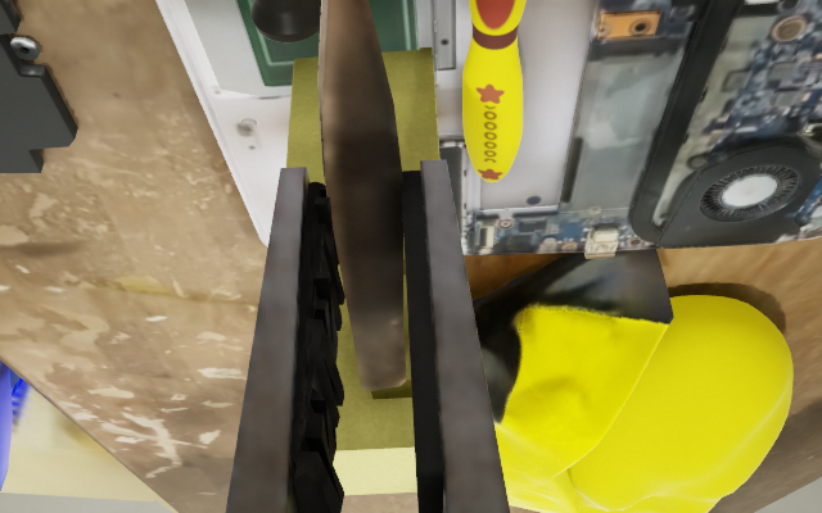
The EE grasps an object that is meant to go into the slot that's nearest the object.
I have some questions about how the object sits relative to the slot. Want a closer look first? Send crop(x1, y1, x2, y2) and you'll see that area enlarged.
crop(300, 300, 450, 450)
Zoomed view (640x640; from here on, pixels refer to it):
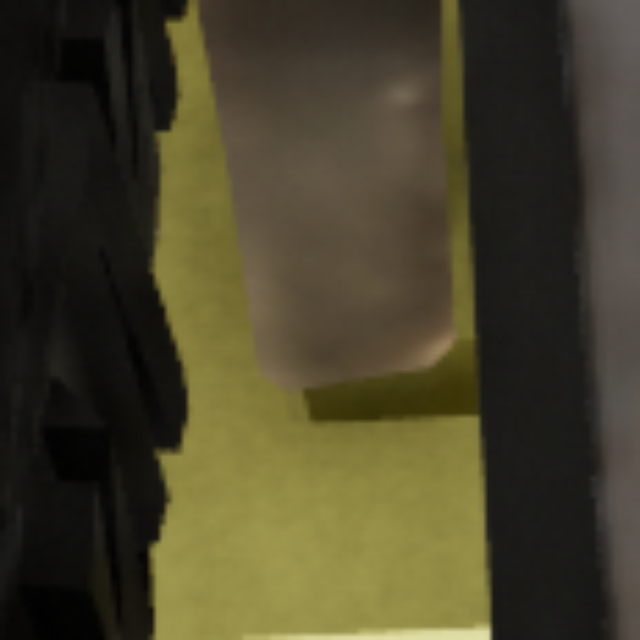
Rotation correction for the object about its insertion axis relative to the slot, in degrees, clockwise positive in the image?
+9
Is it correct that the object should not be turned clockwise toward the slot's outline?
No
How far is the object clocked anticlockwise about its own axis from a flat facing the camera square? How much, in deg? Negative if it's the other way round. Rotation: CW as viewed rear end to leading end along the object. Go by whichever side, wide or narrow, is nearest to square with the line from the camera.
4
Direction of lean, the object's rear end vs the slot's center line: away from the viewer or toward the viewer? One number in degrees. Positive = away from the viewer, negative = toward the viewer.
6
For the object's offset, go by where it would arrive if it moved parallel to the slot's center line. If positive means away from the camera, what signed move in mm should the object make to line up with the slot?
-1.0 mm
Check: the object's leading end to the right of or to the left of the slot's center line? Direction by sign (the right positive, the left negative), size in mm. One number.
-2.0
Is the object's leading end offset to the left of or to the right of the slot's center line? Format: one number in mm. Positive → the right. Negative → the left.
-2.0
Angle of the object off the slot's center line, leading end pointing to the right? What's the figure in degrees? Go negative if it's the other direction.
-4
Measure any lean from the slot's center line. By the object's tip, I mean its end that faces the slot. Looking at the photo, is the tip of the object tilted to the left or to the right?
To the left.
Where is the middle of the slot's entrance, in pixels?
(401, 379)
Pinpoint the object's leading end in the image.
(355, 361)
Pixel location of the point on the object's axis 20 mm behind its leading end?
(335, 152)
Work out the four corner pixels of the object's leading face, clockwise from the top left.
(263, 356), (440, 327), (448, 365), (270, 395)
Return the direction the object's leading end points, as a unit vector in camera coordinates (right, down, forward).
[0.02, 0.62, 0.79]
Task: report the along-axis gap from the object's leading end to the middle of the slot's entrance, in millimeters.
1.5
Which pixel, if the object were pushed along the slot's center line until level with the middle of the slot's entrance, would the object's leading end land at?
(358, 371)
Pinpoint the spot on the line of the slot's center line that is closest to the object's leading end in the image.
(399, 369)
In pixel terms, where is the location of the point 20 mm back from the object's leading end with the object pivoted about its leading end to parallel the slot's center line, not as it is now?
(315, 199)
